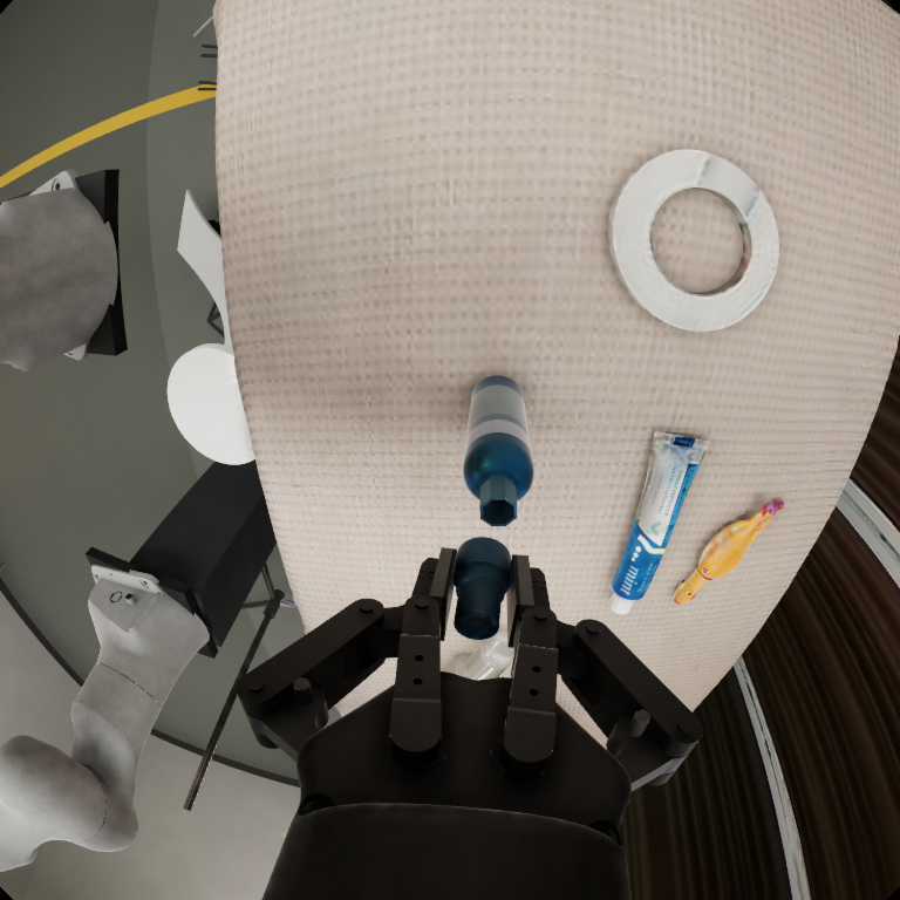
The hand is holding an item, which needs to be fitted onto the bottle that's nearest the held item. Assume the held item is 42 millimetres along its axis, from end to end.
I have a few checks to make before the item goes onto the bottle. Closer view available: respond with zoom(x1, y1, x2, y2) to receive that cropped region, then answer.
zoom(380, 470, 570, 660)
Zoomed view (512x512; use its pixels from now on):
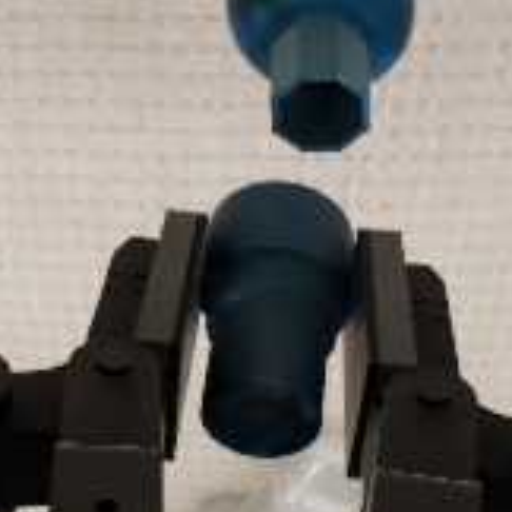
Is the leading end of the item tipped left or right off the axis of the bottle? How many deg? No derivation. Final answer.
right, 1°
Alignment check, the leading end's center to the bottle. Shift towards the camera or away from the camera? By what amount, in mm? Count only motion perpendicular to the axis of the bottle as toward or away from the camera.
towards, 8.7 mm
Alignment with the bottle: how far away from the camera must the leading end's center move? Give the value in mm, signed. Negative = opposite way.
-8.7
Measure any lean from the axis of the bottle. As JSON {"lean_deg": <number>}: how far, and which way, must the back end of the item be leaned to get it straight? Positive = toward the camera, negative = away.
{"lean_deg": -3}
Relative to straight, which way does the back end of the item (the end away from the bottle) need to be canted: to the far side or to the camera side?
Far side
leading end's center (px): (281, 234)
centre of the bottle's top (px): (320, 114)
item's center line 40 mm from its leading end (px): (268, 418)
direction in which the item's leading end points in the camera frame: [0.11, -0.46, 0.88]
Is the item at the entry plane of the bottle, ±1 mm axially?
no
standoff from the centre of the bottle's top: 21.6 mm
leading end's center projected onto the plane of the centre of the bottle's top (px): (284, 151)
